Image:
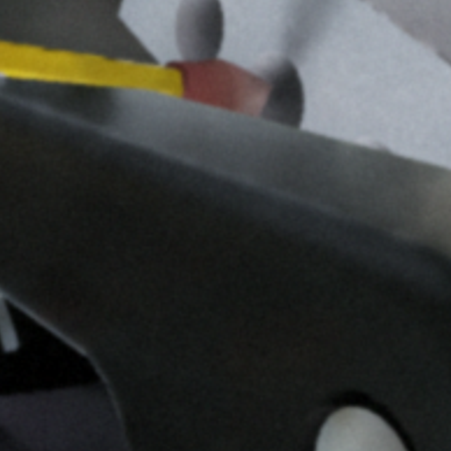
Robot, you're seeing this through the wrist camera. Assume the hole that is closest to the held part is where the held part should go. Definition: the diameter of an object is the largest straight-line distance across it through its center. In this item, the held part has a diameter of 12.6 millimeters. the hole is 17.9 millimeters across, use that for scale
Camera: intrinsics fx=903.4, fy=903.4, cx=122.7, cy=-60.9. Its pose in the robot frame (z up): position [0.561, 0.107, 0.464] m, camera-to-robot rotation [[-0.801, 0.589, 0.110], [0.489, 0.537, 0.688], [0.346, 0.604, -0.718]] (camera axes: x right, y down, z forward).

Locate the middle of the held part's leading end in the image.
(262, 101)
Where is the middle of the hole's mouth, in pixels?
(271, 99)
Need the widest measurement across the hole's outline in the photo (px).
99 px
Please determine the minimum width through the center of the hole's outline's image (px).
62 px
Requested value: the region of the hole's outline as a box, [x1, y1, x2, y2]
[242, 50, 304, 149]
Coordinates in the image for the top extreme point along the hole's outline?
(270, 50)
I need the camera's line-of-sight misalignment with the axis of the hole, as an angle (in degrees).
51°
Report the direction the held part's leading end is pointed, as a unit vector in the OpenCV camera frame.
[0.82, 0.20, 0.54]
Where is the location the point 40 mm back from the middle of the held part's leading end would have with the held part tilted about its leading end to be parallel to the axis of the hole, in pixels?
(66, 101)
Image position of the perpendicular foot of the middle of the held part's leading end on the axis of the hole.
(261, 99)
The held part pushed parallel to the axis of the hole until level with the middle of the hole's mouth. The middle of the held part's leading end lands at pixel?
(273, 101)
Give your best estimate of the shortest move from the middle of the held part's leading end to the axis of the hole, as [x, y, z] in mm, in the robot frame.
[0.1, 0.1, -0.5]
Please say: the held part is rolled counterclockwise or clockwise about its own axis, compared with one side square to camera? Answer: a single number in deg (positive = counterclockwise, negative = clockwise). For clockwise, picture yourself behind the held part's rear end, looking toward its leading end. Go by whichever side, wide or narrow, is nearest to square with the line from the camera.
-28
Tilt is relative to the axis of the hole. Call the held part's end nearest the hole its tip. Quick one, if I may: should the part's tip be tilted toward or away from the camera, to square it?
Toward
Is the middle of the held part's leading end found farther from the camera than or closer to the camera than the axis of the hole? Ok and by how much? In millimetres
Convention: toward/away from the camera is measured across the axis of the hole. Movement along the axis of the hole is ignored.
Closer, 0.4 mm
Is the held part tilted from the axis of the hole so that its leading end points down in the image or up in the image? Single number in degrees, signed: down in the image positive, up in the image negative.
6
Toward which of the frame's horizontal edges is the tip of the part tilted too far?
Toward the bottom edge
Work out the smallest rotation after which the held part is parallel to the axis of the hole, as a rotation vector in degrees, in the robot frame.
[-1, 0, 8]
